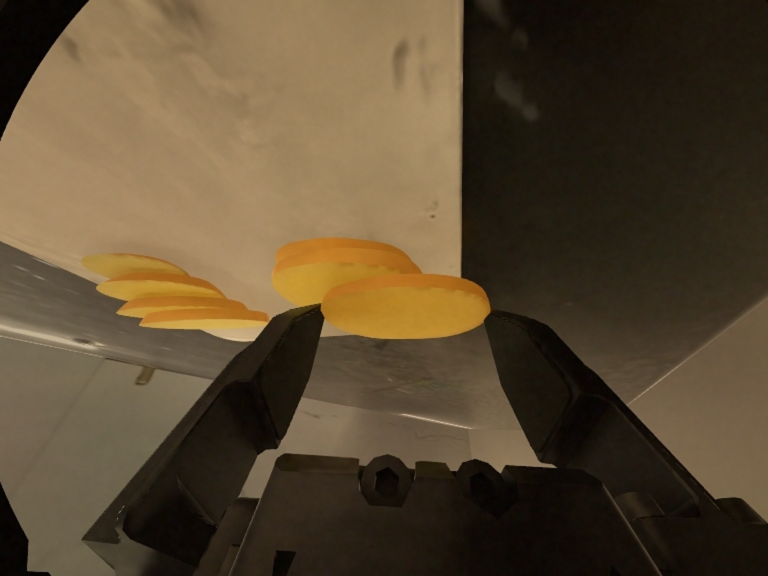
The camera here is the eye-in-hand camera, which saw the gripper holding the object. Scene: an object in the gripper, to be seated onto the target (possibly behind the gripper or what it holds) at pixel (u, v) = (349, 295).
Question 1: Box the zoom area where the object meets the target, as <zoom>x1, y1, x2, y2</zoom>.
<zoom>180, 80, 650, 550</zoom>
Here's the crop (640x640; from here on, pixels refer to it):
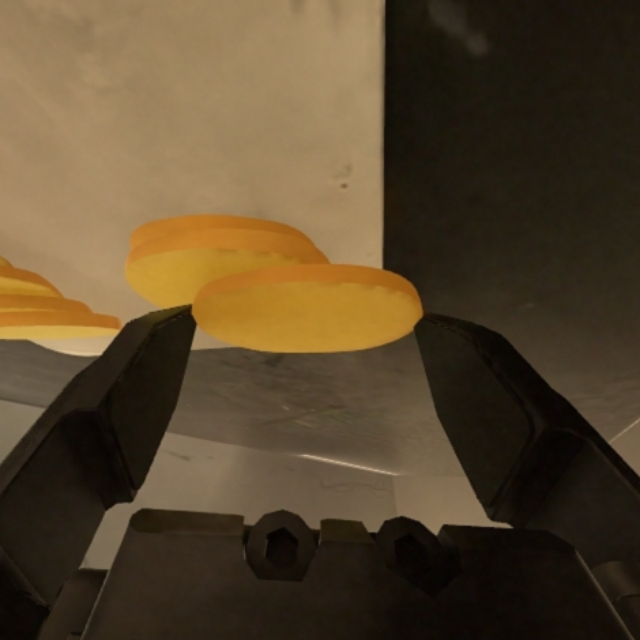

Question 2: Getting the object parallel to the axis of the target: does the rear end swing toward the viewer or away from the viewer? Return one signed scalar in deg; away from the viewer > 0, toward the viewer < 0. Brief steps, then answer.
If it were straight, the object would be seen about 62° from end-on
It's seen about 62° from end-on
Its rear end leans 62 - 62 = 0°
=> 0

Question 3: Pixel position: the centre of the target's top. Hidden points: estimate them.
[231, 292]

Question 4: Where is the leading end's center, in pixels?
[304, 309]

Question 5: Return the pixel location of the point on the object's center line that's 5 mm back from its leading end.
[304, 322]

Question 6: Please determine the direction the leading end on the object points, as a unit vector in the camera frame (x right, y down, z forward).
[0.03, -0.84, 0.54]

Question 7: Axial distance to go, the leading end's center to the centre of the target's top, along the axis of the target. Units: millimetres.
5.4 mm

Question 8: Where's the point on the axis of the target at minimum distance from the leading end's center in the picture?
[229, 306]
